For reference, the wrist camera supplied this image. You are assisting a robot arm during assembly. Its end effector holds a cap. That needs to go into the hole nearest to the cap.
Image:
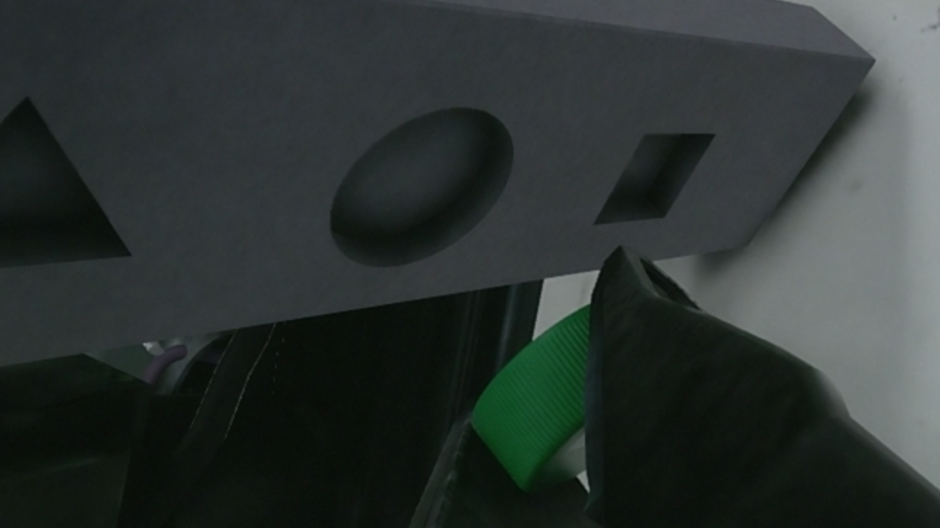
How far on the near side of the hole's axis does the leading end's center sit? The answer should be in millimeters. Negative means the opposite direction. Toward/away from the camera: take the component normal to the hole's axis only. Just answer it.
5
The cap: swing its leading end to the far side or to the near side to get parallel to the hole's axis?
far side
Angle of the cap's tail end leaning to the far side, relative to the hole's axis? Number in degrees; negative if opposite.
7
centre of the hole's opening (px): (426, 191)
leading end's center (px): (557, 362)
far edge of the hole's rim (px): (462, 236)
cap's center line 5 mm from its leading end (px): (578, 389)
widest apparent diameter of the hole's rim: 206 px
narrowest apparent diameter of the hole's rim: 128 px
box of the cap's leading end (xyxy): [470, 291, 638, 431]
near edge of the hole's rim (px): (382, 136)
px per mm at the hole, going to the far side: 3.7
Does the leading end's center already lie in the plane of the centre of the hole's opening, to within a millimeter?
no
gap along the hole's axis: 41 mm
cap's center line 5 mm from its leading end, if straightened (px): (577, 388)
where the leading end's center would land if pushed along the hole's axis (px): (412, 180)
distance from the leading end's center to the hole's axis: 5 mm
